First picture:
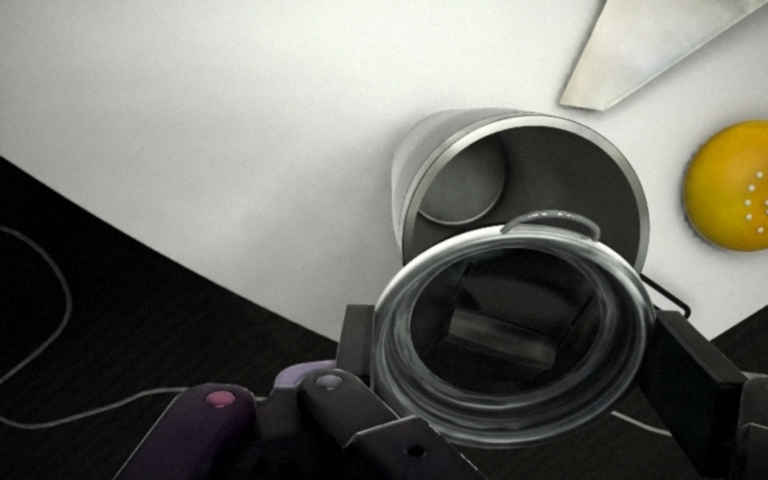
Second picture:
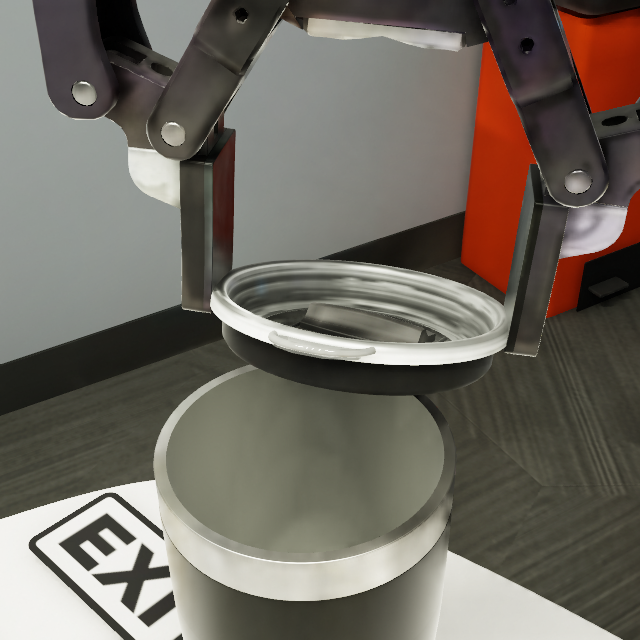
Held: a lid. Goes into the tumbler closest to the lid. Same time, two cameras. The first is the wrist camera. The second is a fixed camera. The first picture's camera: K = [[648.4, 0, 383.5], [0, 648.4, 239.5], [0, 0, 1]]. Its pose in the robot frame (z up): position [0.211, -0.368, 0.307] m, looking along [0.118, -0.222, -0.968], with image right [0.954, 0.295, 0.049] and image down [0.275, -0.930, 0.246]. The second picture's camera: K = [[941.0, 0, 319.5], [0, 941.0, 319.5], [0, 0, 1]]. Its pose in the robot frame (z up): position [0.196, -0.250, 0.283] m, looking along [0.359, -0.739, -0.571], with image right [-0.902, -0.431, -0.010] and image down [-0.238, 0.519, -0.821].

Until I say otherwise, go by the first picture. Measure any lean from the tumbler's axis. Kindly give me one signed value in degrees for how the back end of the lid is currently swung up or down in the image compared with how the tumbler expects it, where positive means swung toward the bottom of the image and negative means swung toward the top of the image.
+18°
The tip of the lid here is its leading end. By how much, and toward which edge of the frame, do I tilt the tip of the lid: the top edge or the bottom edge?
18° toward the bottom edge
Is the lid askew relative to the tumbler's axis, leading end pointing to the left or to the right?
right
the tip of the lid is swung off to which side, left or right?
right
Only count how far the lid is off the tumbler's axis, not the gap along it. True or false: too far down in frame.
True
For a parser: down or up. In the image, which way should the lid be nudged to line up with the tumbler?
up
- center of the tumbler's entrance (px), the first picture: [526, 242]
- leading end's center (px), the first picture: [503, 323]
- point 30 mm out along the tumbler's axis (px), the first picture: [559, 273]
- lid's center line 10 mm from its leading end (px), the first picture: [509, 349]
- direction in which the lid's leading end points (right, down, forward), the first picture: [0.02, -0.54, 0.84]
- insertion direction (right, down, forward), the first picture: [-0.05, -0.25, 0.97]
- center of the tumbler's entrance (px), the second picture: [305, 446]
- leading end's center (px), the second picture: [356, 345]
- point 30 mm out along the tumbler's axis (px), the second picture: [302, 343]
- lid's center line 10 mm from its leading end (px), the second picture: [361, 305]
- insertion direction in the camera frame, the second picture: [0.01, 0.82, 0.57]
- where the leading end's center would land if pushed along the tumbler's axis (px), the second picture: [355, 403]
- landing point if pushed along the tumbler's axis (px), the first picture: [489, 300]
